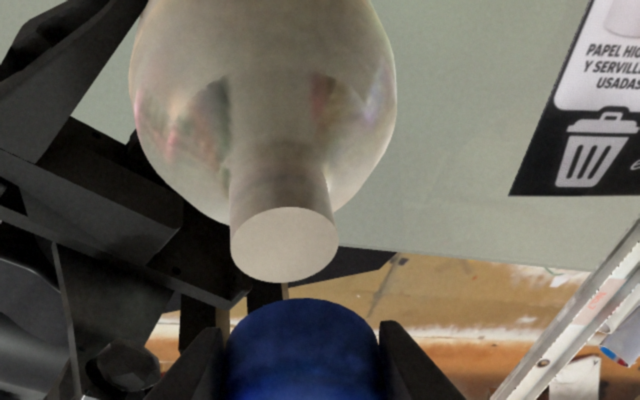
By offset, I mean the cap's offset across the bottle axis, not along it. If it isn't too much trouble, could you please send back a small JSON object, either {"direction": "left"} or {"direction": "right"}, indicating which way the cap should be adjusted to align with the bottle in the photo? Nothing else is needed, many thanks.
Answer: {"direction": "left"}

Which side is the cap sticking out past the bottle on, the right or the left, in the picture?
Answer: right

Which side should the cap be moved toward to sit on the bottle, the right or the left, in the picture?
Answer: left

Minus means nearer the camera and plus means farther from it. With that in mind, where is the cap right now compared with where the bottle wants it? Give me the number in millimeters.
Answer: -1.7 mm

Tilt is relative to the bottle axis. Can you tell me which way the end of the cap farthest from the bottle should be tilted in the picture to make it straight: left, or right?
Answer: Right

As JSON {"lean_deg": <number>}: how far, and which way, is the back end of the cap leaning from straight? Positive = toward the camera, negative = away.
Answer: {"lean_deg": 11}
